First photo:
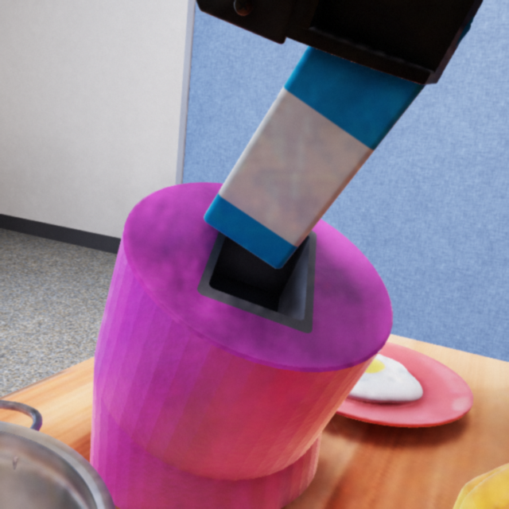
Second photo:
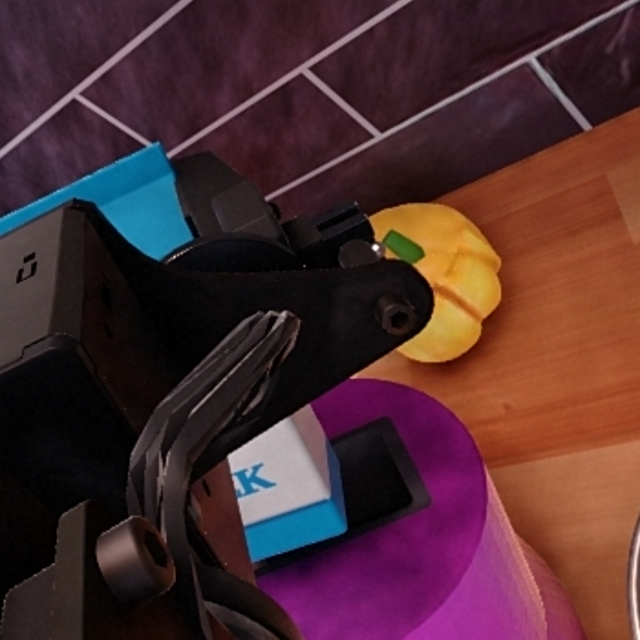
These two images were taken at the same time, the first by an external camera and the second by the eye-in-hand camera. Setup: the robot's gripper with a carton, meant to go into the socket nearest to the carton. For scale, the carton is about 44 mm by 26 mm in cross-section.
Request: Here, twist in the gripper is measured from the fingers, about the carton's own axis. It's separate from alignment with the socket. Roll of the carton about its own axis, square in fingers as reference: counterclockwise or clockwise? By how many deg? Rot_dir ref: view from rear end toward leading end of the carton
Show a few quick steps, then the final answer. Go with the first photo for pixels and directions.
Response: Across its leading end, its midline runs from [223, 192] to [292, 238]
Square in the fingers, that would run from [221, 194] to [292, 235]
So it's rolled about 9° clockwise
=> 9 deg clockwise
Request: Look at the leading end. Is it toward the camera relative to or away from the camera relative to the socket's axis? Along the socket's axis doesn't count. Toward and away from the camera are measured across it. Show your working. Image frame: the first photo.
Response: The first photo: leading end at [257, 215], socket at [265, 257]
The second photo: leading end at [260, 523], socket at [311, 497]
Let g be the gap along the axis, d the offset away from the first photo's camera, and s the offset to the right in the first photo
s ≈ -7.4 mm
In the first photo it looks 11.0 mm out along the axis: 0.84 g + 0.54 d + 0.02 s = 11.0
In the second photo it looks -14.1 mm across the axis (right is positive): -0.97 d + 0.26 s = -14.1
Solving: g = 5.2 mm, d = 12.6 mm
=> away
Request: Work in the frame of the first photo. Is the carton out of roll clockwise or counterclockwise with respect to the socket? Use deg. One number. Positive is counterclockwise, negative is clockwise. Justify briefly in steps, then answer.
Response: Across its leading end, its midline runs from [223, 192] to [292, 238]
Matched to the socket, that would run from [222, 194] to [292, 236]
So it's rolled about 7° clockwise
=> -7
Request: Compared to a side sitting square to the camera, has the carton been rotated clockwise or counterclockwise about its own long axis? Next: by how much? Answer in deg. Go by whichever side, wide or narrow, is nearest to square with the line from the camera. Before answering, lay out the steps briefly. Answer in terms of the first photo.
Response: Across its leading end, its midline runs from [223, 192] to [292, 238]
Square to the camera, that would run from [223, 191] to [291, 239]
So it's rolled about 2° counterclockwise
=> 2 deg counterclockwise
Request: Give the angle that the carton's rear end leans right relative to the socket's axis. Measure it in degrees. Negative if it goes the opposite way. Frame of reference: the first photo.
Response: 11
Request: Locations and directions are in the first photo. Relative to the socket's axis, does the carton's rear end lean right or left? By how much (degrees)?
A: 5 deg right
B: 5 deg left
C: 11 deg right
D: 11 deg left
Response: C
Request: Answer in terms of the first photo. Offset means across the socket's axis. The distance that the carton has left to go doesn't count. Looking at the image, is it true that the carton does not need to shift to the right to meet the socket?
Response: No
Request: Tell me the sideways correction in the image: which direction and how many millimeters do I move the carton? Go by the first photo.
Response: Right, 7.4 mm
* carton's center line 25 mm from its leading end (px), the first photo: [302, 151]
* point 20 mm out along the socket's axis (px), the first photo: [291, 202]
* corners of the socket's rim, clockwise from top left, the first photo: [236, 207], [310, 235], [304, 322], [207, 286]
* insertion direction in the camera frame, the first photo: [-0.34, 0.77, 0.55]
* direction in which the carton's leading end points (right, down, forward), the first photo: [-0.50, 0.69, 0.52]
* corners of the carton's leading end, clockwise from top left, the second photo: [186, 514], [340, 461], [350, 535], [172, 590]
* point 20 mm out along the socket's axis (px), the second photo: [280, 441]
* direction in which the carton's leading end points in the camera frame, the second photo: [0.46, 0.87, 0.18]
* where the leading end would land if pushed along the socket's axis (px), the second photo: [268, 537]
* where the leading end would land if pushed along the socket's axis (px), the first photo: [252, 228]
